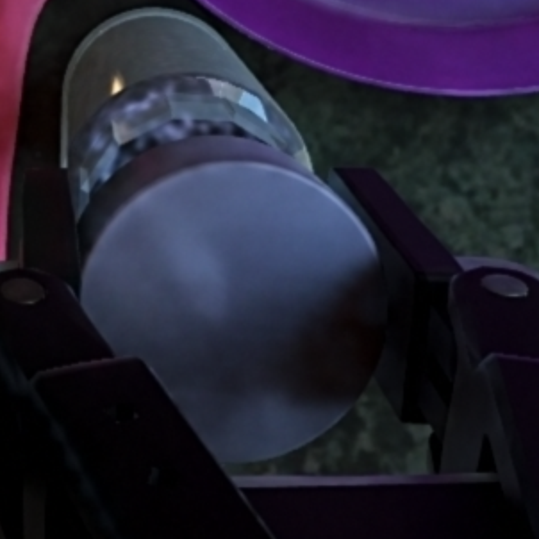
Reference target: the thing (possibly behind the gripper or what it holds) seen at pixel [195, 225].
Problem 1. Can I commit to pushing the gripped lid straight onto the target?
Not yet. Tilt the gripped lid's rear end 4° to the left, pivoting on its leading end. Shift the gripped lid 5.3 mm nearer to the camera. Then slide it straight on.
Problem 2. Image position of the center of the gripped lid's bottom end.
[210, 276]
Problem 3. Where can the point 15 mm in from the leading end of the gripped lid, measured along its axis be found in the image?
[231, 316]
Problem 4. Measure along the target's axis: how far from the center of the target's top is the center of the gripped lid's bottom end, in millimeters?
7.7 mm
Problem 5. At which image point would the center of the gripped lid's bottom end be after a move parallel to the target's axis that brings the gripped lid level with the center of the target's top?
[203, 256]
